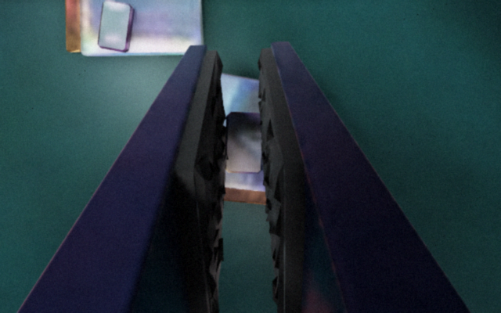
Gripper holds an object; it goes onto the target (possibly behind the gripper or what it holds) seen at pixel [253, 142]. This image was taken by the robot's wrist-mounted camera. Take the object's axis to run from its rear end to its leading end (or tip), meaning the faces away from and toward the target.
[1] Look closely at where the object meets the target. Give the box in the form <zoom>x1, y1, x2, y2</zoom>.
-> <zoom>110, 10, 350, 250</zoom>
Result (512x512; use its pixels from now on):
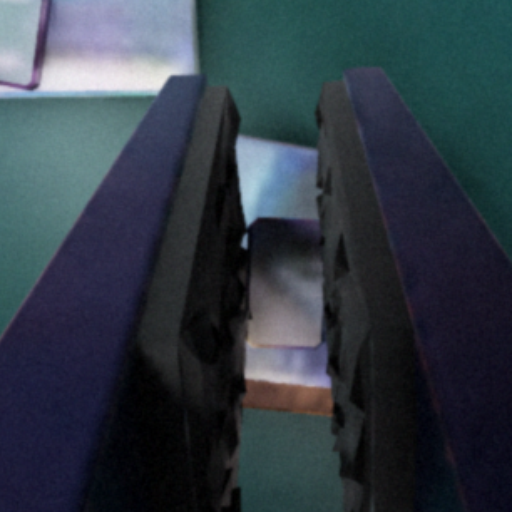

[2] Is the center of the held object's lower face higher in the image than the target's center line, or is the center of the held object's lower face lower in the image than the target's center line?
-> higher

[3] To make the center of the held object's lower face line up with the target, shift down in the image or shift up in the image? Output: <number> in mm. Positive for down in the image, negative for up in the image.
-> 3
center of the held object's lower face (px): (287, 282)
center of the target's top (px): (304, 282)
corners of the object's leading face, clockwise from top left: (249, 215), (331, 220), (323, 347), (243, 343)
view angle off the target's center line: 5.4°
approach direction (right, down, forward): [0.00, -0.13, 0.99]
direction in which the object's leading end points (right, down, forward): [-0.01, -0.14, 0.99]
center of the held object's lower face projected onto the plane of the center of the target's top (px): (289, 260)
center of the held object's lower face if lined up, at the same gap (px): (307, 310)
